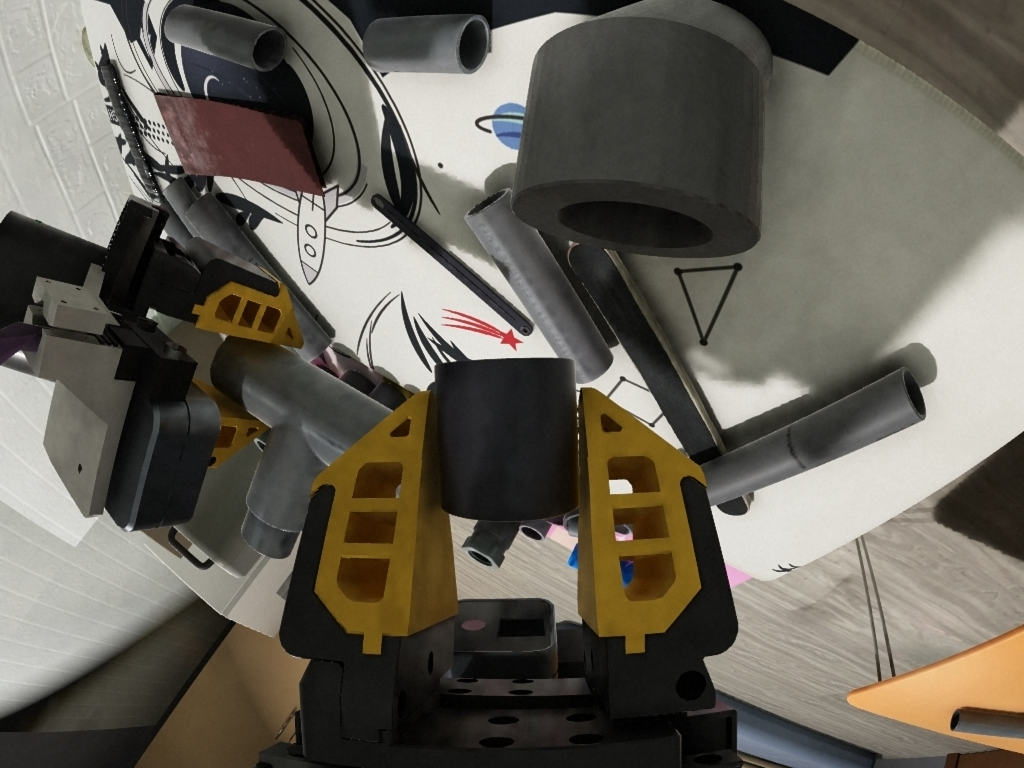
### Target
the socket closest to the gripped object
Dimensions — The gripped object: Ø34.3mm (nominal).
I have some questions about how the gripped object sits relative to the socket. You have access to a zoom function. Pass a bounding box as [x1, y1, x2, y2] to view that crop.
[350, 70, 880, 600]
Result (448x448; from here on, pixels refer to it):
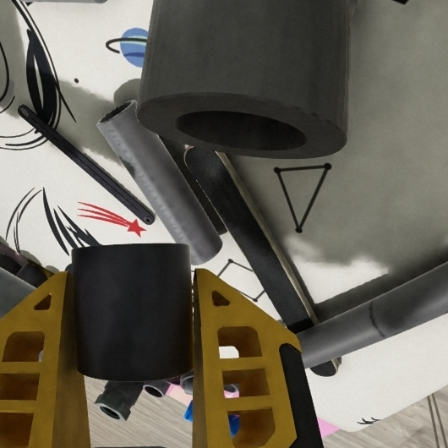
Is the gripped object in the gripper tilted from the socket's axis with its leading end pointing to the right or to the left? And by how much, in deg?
Left, 11°
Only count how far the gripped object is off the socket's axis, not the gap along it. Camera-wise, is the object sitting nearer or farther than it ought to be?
farther
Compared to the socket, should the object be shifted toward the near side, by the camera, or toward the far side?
Toward the near side, 3.2 mm.
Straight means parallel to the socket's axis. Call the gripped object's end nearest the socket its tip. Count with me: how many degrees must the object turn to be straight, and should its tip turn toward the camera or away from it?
3 degrees, toward the camera.
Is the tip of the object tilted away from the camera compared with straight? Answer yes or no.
yes
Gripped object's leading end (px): [130, 247]
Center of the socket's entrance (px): [240, 132]
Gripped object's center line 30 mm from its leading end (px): [134, 350]
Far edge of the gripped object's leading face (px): [136, 249]
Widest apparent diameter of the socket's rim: 133 px
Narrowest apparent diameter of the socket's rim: 36 px
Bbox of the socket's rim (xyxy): [174, 110, 306, 150]
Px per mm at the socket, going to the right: 3.5
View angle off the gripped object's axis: 87°
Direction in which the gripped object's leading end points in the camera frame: [-0.04, -1.00, 0.01]
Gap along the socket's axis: 37.0 mm
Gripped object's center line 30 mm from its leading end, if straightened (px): [116, 347]
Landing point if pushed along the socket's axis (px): [149, 122]
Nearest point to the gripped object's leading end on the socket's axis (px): [223, 261]
